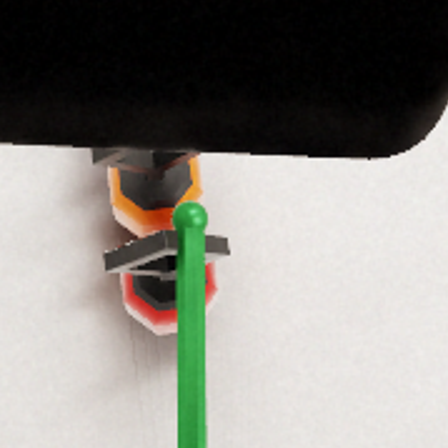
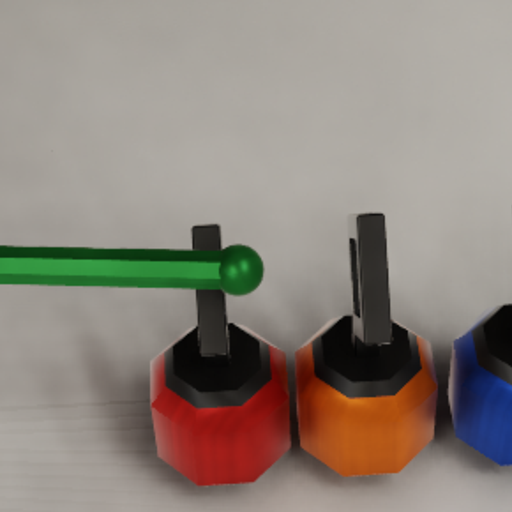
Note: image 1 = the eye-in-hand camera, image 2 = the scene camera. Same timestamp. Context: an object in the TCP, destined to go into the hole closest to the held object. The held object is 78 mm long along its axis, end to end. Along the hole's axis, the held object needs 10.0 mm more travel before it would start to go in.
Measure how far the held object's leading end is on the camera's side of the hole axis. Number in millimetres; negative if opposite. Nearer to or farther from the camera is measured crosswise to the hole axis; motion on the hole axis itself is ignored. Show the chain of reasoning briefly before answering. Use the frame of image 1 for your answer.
Image 1: leading end at (189, 201), hole at (153, 156)
Image 2: leading end at (264, 270), hole at (355, 277)
Let g be the gap along the axis, d the offset away from image 1's camera, and s the offset to the right in image 1
s ≈ 4.5 mm
In image 1 it looks 7.2 mm out along the axis: 0.94 g + 0.33 d - 0.01 s = 7.2
In image 2 it looks -1.3 mm across the axis (down is positive): 0.69 d + 0.72 s = -1.3
Solving: g = 10.0 mm, d = -6.6 mm
So: 6.6
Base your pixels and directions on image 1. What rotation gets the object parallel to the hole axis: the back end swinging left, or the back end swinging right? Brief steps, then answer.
Leading end at (189, 201)
30 mm back along its center line: (192, 408)
If it were straight, that would be at (220, 406)
The difference has a component of 28.9 px left
At about 7.25 px/mm, that's 28.9 / 7.25 = 4.0 mm
Its back end leans asin(4.0 / 30) = 8° that way, so its leading end points right
So: Right
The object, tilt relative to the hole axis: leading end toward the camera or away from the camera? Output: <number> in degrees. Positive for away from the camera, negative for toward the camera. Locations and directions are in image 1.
0
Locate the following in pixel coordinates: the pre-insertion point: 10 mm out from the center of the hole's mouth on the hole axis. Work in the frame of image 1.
(161, 217)
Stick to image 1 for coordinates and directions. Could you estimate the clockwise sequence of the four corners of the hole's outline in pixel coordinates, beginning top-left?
(115, 161), (151, 143), (190, 151), (154, 168)
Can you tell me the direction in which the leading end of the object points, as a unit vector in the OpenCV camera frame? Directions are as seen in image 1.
[-0.01, -0.95, 0.32]
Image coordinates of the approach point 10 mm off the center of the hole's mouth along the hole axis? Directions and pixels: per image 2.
(263, 283)
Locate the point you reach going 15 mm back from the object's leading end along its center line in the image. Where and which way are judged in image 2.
(120, 267)
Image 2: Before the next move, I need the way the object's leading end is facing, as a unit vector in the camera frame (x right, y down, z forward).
[0.99, 0.03, -0.11]
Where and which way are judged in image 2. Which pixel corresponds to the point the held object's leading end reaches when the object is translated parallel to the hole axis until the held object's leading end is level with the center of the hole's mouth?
(360, 264)
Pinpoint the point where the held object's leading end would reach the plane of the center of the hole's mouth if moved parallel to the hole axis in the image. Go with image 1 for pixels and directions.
(180, 137)
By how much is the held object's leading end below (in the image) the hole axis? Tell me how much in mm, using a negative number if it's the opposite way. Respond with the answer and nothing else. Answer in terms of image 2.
-1.4
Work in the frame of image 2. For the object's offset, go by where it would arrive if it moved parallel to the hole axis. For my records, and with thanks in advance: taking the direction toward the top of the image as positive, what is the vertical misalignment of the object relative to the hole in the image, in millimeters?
+1.4 mm
